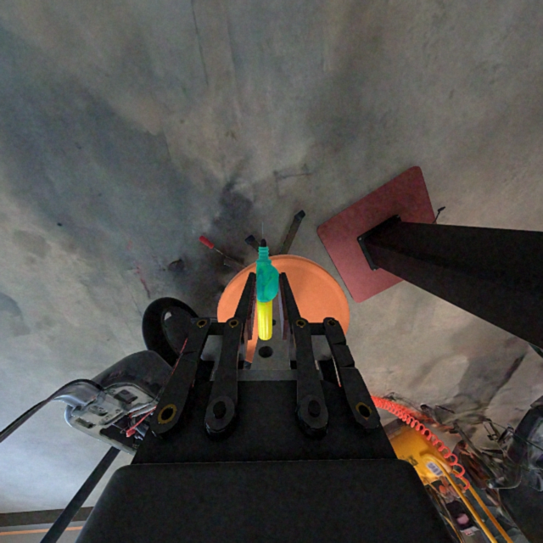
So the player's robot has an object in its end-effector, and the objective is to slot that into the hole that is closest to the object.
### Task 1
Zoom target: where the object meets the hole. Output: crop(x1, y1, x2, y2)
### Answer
crop(210, 290, 330, 410)
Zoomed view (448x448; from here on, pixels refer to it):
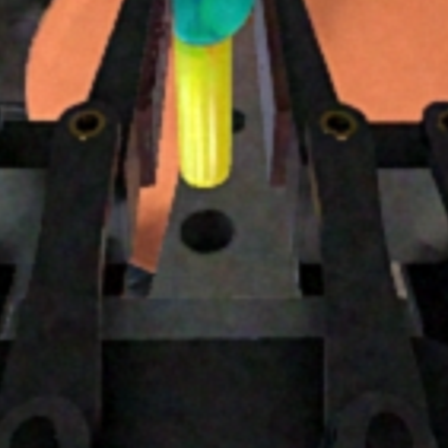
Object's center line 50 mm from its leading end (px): [202, 31]
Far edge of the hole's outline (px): [206, 210]
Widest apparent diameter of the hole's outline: 54 px
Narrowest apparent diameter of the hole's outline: 43 px
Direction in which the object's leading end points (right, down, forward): [0.01, 0.96, 0.27]
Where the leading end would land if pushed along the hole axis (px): [209, 260]

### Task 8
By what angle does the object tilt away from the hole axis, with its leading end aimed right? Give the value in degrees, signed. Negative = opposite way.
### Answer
-0.9

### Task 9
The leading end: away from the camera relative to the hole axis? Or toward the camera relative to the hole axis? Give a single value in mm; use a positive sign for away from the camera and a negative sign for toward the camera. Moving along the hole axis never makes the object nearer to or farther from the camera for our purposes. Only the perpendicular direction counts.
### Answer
-12.6

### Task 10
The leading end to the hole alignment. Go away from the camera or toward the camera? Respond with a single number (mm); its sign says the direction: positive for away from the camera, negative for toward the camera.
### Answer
12.6

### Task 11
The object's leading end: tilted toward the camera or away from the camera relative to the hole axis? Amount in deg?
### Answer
Toward, 4.3 degrees

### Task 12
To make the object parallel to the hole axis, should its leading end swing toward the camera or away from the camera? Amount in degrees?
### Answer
Away, 4.3 degrees
